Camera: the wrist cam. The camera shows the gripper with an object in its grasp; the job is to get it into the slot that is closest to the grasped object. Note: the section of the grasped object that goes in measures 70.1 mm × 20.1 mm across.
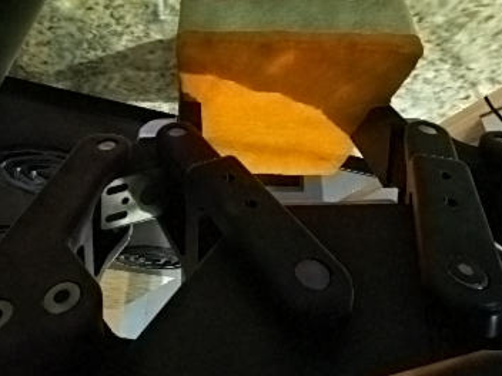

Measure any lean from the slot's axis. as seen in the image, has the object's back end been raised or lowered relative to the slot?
it's been raised.
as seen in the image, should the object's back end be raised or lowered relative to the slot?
it should be lowered.
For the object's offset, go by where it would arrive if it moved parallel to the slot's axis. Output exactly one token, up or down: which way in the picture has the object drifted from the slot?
up
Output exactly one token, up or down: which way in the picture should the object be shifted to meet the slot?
down
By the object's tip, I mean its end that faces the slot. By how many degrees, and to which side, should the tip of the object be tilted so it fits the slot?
6.0° to the right
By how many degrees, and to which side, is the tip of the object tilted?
6.0° to the left
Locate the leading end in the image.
(261, 155)
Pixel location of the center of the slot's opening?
(254, 174)
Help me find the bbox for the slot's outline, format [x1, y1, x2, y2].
[205, 157, 304, 192]
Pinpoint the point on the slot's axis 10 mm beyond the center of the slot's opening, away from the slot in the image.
(253, 175)
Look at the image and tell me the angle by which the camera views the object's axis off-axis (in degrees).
19.2°
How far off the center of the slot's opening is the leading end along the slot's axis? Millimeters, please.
Unclear when looking along the axis: roughly 103 to 139 mm. A look from the side would settle it.
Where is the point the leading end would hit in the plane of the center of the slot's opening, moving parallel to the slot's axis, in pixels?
(260, 150)
